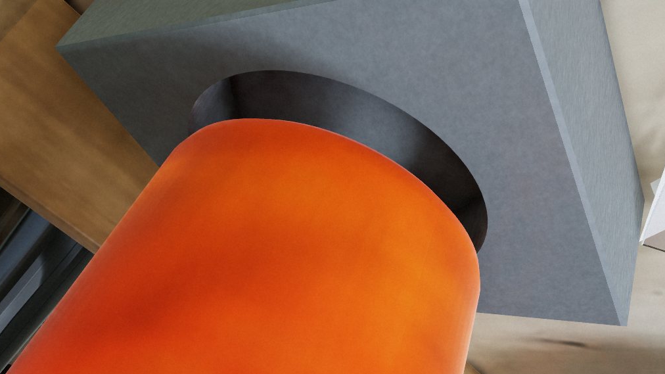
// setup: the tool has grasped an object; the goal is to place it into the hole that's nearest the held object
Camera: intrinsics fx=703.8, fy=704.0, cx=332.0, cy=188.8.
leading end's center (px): (327, 218)
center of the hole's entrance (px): (331, 190)
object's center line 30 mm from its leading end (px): (266, 352)
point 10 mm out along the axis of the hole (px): (314, 227)
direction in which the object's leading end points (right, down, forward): [0.36, -0.77, 0.53]
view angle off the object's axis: 60 deg
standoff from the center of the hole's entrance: 11.1 mm
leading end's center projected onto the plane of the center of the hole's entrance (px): (346, 176)
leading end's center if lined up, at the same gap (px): (312, 231)
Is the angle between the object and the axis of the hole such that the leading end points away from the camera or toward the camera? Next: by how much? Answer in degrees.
toward, 1 deg
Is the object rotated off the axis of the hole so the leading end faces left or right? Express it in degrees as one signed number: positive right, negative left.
0
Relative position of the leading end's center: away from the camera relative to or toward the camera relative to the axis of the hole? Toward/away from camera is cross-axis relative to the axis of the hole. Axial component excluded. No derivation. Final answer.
toward
